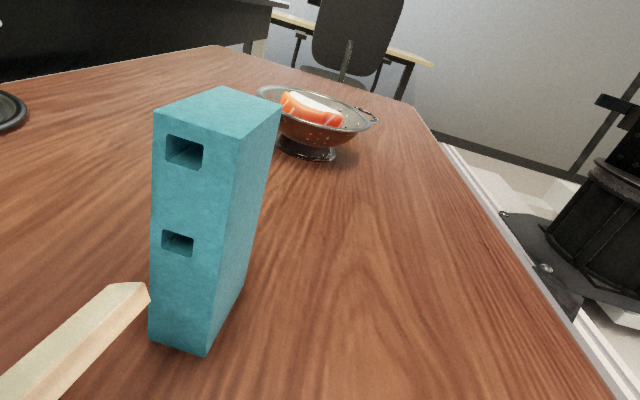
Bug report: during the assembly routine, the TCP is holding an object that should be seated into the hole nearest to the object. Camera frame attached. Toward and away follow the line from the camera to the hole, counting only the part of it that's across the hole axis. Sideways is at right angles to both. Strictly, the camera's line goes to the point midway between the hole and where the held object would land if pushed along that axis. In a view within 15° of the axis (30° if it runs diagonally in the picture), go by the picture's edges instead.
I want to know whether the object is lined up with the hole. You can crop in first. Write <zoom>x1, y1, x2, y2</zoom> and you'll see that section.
<zoom>0, 160, 240, 400</zoom>
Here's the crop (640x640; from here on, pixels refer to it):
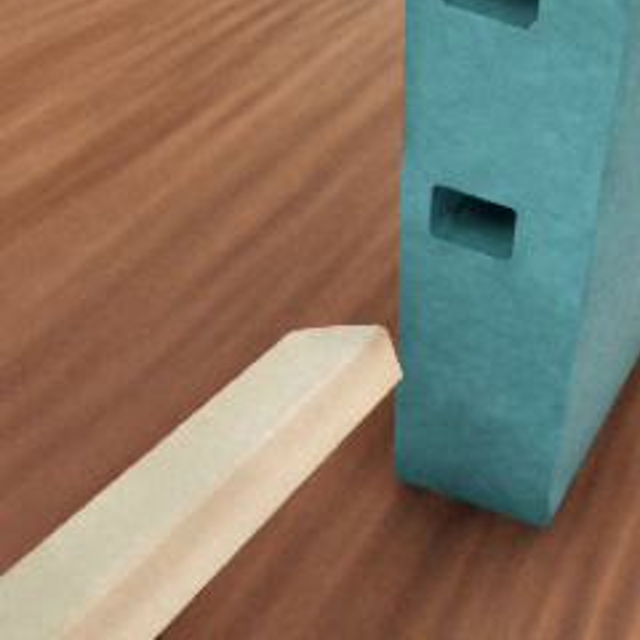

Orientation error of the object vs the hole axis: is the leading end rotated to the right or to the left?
right

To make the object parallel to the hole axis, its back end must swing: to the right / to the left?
right

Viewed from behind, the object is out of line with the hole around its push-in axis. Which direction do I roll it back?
Clockwise

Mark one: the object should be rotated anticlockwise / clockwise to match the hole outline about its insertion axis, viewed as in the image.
clockwise

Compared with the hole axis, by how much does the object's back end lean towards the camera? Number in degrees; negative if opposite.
2

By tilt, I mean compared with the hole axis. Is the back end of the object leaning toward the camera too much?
Yes

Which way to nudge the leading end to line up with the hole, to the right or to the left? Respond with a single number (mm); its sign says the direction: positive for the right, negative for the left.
-0.1

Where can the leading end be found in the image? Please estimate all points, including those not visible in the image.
(356, 348)

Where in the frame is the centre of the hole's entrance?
(472, 223)

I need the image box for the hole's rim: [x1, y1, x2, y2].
[429, 185, 516, 258]

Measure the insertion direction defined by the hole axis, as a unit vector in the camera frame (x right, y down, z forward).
[0.16, -0.46, 0.88]

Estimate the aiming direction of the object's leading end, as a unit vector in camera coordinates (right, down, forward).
[0.17, -0.39, 0.90]

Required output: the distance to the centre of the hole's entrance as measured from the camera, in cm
9.6 cm

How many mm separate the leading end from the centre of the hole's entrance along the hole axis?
17.8 mm

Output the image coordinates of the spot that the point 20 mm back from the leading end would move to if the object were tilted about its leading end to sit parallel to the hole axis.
(144, 574)

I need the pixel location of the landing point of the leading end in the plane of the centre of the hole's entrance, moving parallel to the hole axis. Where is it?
(473, 223)
